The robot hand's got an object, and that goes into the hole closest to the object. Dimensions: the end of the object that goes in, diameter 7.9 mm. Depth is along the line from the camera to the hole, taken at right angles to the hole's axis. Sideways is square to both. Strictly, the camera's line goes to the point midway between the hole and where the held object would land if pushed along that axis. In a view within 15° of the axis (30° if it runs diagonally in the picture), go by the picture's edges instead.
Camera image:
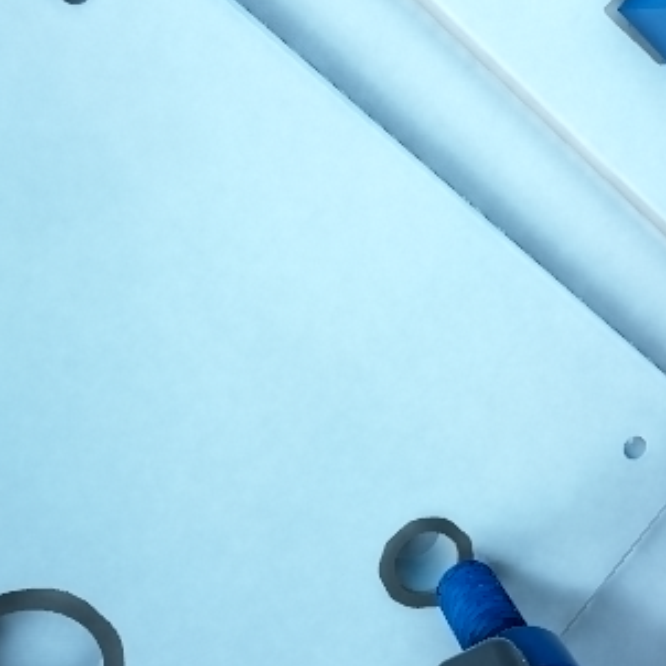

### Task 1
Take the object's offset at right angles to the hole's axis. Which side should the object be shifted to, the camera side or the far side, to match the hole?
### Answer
The camera side, 2.8 mm.
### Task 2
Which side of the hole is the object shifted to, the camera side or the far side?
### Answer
The far side, 2.8 mm.
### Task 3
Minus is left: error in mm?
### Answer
2.9 mm
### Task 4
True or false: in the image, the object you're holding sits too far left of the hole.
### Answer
False
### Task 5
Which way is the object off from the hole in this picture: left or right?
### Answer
right
